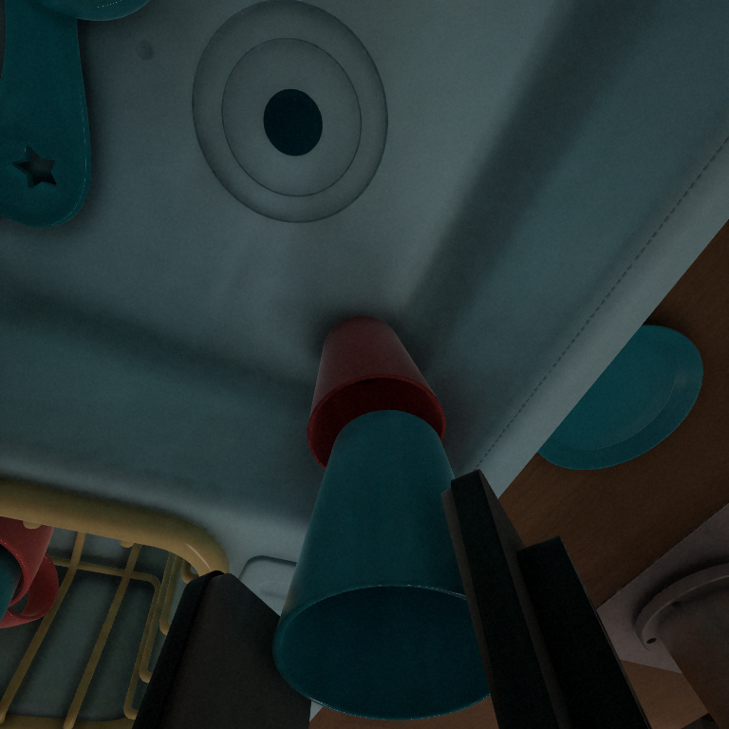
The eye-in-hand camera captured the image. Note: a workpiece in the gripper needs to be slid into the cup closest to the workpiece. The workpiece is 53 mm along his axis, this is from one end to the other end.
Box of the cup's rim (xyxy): [311, 378, 441, 481]
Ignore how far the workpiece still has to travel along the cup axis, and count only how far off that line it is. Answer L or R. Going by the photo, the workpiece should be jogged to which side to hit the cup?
L
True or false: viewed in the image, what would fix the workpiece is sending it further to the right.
False
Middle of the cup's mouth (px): (377, 434)
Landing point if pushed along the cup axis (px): (383, 434)
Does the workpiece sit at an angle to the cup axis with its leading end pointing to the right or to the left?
Right
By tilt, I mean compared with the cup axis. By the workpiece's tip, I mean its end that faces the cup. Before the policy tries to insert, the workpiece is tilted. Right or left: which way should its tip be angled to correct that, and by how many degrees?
Left, 7 degrees
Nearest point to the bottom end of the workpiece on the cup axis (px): (381, 455)
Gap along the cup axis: 9.2 mm
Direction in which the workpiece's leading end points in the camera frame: [0.03, -0.47, 0.88]
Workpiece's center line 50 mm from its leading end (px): (393, 640)
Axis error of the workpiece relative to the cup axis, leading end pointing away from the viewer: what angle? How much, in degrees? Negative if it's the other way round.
3
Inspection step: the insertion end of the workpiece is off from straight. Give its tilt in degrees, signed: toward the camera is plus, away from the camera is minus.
-3°
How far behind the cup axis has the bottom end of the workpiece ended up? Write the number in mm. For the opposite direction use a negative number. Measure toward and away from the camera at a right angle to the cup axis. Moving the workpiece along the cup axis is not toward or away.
0.5
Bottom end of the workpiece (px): (387, 455)
